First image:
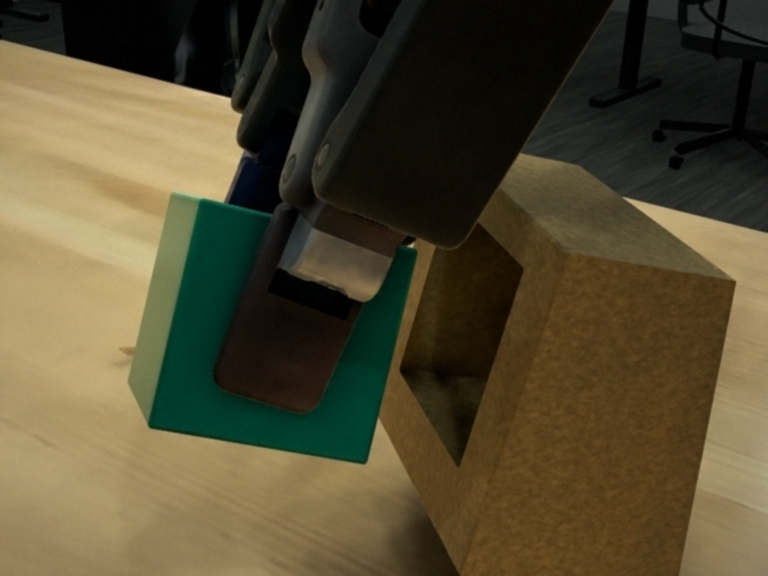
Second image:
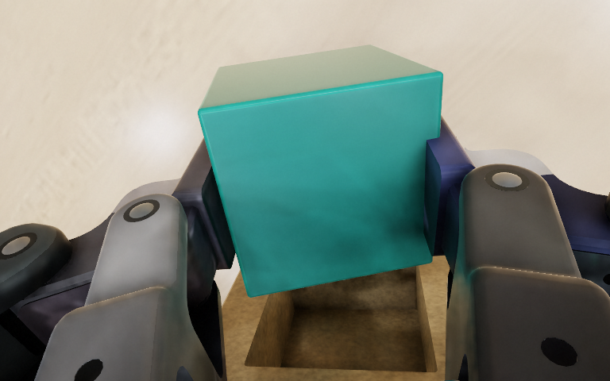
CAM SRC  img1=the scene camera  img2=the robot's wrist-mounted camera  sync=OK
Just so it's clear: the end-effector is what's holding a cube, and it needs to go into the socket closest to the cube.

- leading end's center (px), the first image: (362, 341)
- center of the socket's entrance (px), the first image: (454, 325)
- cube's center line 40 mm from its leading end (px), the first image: (182, 304)
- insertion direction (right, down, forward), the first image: [0.93, 0.14, 0.34]
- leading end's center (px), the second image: (325, 228)
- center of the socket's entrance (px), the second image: (342, 299)
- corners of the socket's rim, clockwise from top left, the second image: (283, 254), (415, 250), (438, 373), (243, 366)
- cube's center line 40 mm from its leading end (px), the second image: (309, 88)
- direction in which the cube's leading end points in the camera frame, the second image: [0.12, 0.87, 0.48]
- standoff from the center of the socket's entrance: 22 mm
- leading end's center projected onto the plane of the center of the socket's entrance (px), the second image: (333, 286)
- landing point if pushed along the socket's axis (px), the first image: (451, 353)

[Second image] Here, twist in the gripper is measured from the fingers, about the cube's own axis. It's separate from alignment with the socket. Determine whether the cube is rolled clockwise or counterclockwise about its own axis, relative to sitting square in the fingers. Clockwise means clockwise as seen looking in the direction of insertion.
counterclockwise

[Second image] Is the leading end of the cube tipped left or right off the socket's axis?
left

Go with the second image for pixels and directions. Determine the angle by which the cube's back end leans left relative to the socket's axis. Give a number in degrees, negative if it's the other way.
-2

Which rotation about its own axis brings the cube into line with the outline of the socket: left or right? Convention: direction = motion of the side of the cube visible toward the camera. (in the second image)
left

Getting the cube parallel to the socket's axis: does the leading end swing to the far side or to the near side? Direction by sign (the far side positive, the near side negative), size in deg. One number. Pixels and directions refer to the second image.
-4

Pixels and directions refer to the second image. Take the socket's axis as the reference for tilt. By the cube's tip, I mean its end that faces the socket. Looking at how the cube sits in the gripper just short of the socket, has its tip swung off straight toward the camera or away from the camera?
Its tip has swung 4° away from the camera.

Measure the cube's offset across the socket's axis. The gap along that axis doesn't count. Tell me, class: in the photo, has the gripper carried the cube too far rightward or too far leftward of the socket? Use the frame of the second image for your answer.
It has carried it too far leftward.

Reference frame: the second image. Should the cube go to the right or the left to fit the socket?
It should go to the right.

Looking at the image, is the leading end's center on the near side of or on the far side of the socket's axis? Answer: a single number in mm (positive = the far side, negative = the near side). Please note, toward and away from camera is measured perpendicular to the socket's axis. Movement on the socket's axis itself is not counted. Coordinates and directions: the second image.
6

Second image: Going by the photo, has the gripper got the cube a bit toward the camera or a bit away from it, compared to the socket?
A bit away from the camera, 6 mm.

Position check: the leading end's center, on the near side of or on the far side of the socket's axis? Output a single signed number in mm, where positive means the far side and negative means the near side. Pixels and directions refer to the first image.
-1

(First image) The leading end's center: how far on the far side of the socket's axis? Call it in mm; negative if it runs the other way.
-1

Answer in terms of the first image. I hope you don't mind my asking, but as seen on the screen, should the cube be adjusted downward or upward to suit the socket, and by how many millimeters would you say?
Upward, 6 mm

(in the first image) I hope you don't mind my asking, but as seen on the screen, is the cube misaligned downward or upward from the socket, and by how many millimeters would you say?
Downward, 6 mm
